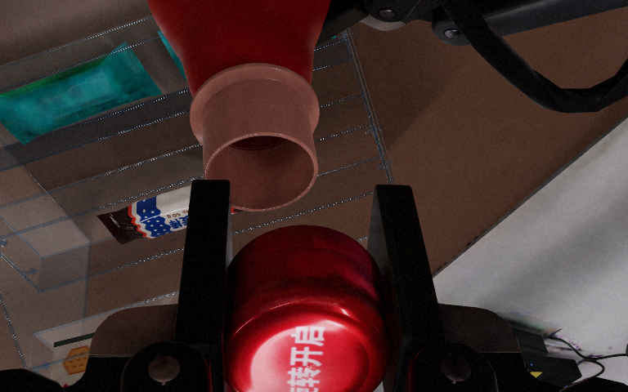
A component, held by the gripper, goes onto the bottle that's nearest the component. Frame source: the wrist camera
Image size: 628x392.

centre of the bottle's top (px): (261, 175)
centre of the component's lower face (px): (302, 286)
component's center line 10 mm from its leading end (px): (304, 326)
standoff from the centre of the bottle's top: 29.7 mm
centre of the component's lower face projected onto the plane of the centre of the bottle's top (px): (283, 167)

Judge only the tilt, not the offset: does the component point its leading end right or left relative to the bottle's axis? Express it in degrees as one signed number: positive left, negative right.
-5

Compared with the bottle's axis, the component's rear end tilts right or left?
left

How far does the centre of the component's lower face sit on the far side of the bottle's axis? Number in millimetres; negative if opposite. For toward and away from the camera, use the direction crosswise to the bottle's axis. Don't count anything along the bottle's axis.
-1.3

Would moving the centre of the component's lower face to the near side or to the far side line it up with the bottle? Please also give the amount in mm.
1.3 mm to the far side

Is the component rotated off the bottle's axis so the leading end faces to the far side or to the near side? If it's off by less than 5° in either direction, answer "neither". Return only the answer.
far side

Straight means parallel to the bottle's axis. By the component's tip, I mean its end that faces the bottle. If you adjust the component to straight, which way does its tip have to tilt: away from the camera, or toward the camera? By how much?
Toward the camera, 15 degrees
